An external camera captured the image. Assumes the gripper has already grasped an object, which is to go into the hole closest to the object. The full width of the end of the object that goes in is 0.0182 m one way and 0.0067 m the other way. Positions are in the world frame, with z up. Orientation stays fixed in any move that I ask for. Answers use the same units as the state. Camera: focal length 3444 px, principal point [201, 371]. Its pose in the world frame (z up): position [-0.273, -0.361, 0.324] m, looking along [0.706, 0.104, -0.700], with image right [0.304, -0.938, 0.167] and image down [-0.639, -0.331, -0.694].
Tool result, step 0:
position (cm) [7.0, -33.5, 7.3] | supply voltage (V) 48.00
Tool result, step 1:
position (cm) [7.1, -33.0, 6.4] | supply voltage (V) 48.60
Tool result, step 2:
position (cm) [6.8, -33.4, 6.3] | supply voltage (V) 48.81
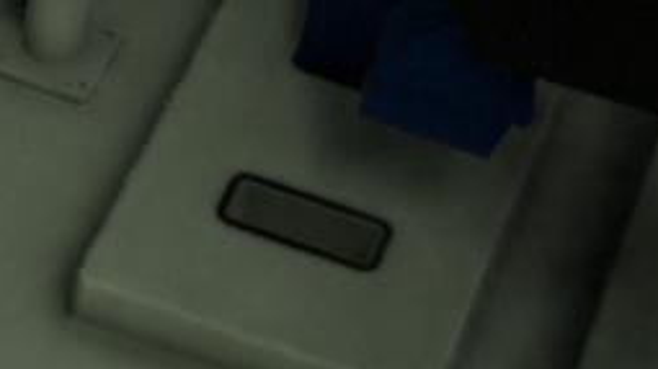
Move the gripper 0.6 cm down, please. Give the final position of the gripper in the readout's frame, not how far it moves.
[6.8, -33.4, 5.7]

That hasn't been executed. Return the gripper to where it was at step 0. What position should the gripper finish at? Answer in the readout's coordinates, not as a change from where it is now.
[7.0, -33.5, 7.3]

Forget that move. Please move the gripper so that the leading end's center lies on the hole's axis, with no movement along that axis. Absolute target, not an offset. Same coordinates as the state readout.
[6.9, -32.2, 6.3]
